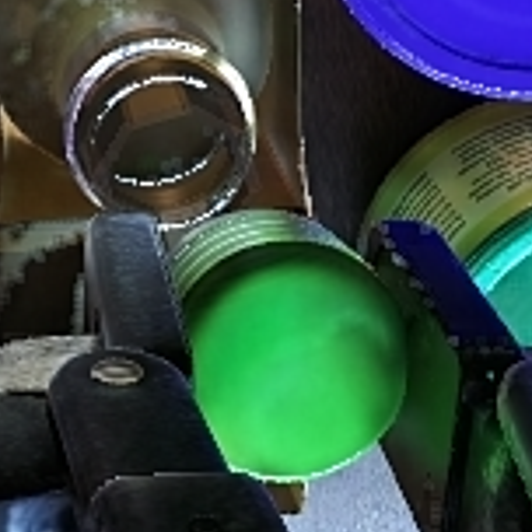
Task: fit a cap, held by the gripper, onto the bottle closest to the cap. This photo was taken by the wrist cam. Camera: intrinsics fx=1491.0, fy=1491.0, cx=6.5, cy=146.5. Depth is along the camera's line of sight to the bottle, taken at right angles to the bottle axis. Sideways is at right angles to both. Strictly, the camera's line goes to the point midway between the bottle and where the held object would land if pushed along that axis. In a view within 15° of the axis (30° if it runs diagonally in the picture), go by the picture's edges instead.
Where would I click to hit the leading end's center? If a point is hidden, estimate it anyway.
[257, 320]
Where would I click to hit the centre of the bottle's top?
[177, 183]
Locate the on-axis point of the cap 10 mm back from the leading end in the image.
[273, 343]
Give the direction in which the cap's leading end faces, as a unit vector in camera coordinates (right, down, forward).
[-0.01, -0.13, 0.99]
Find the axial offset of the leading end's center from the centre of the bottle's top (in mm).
16
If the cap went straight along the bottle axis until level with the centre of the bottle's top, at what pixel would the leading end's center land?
[234, 260]
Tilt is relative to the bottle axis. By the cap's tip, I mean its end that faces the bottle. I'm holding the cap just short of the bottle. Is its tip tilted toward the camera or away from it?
Away from the camera.
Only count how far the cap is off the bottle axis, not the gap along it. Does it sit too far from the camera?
Yes.
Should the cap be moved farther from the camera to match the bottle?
No
